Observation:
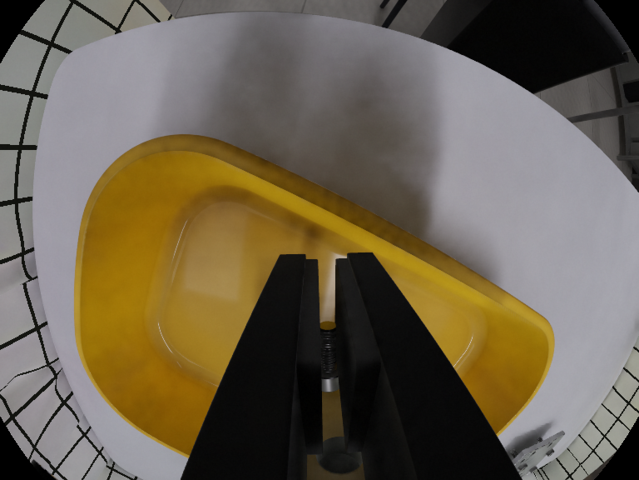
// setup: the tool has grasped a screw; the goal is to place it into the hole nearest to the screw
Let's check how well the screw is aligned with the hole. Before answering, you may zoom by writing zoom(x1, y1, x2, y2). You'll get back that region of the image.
zoom(180, 260, 400, 480)
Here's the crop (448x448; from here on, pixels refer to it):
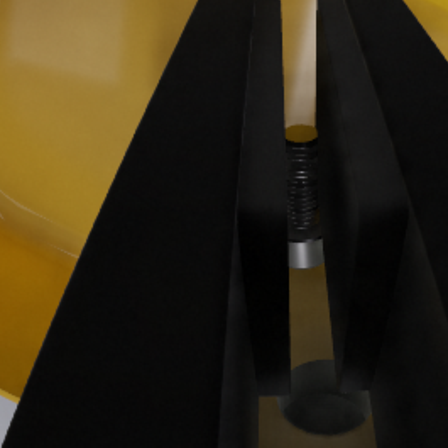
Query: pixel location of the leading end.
[300, 249]
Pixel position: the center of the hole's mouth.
[326, 395]
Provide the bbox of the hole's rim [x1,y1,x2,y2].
[277, 359, 375, 435]
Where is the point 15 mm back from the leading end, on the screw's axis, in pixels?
[300, 169]
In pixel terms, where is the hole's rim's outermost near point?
[324, 435]
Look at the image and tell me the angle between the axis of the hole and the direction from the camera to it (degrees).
31
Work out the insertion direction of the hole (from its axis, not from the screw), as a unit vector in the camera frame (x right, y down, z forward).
[-0.01, 0.98, 0.19]
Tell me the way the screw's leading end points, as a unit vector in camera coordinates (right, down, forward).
[0.02, 0.98, 0.18]
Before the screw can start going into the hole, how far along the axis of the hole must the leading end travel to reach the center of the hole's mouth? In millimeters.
23.3 mm
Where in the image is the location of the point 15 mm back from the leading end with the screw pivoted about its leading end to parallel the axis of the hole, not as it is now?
[303, 169]
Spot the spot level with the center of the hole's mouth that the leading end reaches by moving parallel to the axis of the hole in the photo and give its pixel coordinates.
[297, 339]
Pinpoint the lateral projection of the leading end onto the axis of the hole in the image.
[336, 310]
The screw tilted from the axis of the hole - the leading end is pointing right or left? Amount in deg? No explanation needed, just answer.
1° right
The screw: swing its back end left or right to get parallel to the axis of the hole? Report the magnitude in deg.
1° right
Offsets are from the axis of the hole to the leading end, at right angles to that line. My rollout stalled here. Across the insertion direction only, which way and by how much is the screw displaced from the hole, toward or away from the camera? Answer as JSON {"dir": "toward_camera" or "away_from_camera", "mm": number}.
{"dir": "away_from_camera", "mm": 12.1}
